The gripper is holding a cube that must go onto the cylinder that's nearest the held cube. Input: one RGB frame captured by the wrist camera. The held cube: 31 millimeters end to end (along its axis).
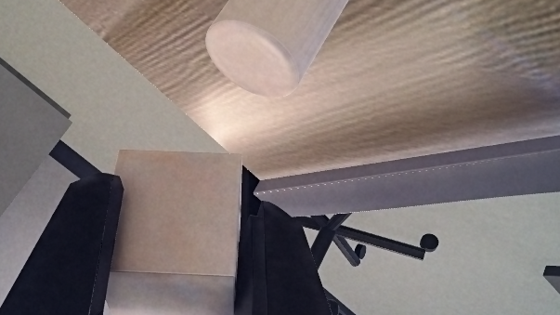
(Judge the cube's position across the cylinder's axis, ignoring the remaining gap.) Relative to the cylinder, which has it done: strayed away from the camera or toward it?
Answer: toward
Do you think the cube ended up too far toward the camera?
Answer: Yes
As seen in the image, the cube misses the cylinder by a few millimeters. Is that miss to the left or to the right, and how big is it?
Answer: To the right, 3.0 mm
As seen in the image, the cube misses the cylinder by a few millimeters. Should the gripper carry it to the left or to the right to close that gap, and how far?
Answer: To the left, 3.0 mm
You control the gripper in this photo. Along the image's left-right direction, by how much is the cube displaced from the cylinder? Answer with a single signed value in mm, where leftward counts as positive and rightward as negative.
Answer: -3.0 mm
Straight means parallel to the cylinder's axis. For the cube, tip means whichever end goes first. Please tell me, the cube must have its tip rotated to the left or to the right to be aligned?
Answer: To the right.
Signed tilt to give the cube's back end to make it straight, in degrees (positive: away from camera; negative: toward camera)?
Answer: +17°
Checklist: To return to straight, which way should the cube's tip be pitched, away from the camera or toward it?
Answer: The tip should be pitched 17° toward the camera.
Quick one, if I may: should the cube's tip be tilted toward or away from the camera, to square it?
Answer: Toward
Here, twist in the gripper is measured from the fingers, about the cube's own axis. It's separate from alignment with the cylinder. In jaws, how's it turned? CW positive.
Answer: -13°
